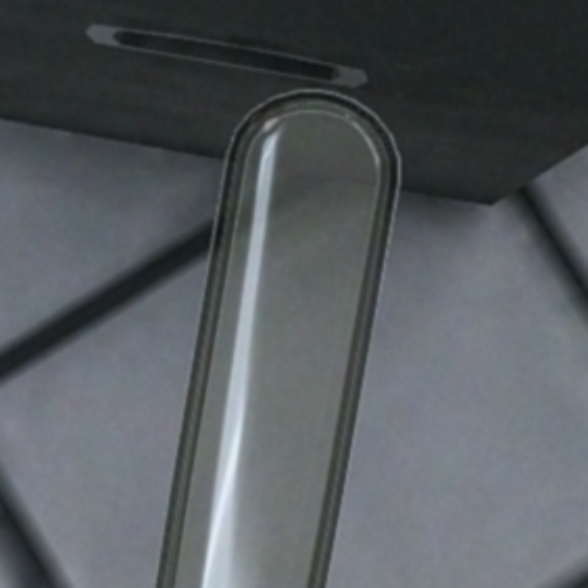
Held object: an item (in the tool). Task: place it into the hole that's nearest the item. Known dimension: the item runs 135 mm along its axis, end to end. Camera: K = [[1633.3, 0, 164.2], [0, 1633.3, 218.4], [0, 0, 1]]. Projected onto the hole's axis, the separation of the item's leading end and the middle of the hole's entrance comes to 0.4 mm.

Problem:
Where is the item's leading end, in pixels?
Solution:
(326, 91)

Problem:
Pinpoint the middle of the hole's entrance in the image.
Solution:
(227, 54)

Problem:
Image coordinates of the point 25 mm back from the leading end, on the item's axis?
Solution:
(257, 499)

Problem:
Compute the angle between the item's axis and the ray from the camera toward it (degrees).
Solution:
88 degrees

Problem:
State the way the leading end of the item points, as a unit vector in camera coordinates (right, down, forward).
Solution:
[0.16, -0.98, -0.06]

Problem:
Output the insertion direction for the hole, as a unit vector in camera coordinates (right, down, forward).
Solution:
[0.17, -0.98, 0.13]

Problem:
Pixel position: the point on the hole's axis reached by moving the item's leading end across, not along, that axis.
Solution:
(225, 61)

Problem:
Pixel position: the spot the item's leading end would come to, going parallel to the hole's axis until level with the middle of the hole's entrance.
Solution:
(327, 84)

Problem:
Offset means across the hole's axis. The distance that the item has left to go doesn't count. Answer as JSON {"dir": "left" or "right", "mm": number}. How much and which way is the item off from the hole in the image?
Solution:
{"dir": "right", "mm": 6.1}

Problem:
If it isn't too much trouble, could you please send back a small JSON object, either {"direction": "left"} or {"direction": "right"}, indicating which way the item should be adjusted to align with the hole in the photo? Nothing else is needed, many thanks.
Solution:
{"direction": "left"}

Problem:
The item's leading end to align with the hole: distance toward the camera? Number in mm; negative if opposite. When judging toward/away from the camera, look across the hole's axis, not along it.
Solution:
3.5

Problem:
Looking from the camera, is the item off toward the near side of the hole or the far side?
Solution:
Far side

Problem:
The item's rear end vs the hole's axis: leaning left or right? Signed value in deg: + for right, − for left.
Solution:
0

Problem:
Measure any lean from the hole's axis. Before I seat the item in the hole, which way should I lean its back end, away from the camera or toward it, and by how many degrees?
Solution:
Toward the camera, by 11 degrees.
